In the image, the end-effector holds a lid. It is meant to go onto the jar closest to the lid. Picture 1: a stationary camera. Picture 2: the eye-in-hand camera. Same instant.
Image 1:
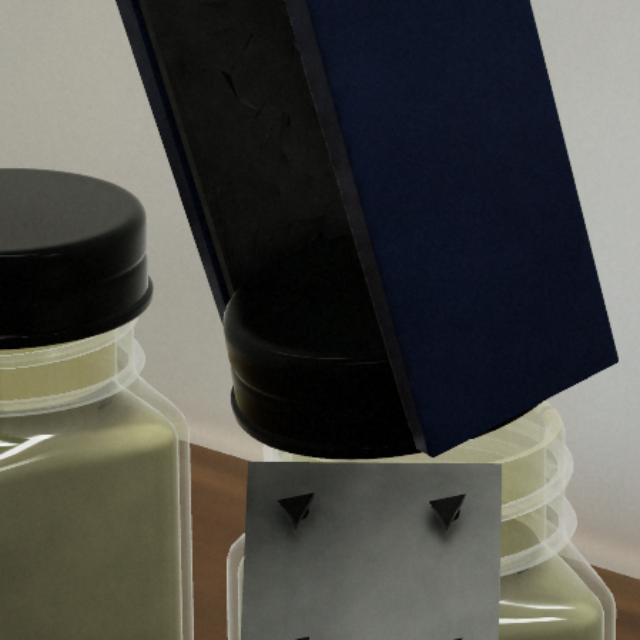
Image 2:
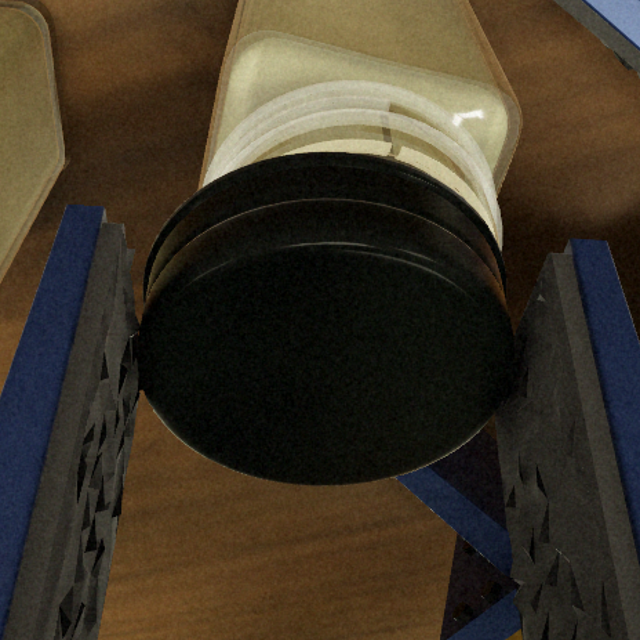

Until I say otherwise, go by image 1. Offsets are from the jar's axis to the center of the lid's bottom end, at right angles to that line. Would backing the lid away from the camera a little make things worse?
Yes

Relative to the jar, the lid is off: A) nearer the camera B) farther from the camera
B

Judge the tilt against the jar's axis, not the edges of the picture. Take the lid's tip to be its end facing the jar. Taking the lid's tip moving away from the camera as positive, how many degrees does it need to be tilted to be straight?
-5.8°

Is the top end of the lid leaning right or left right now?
Left

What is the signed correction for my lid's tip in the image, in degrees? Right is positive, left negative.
-8.1°

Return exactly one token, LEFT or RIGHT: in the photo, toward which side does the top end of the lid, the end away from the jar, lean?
LEFT

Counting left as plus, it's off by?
2.1 mm
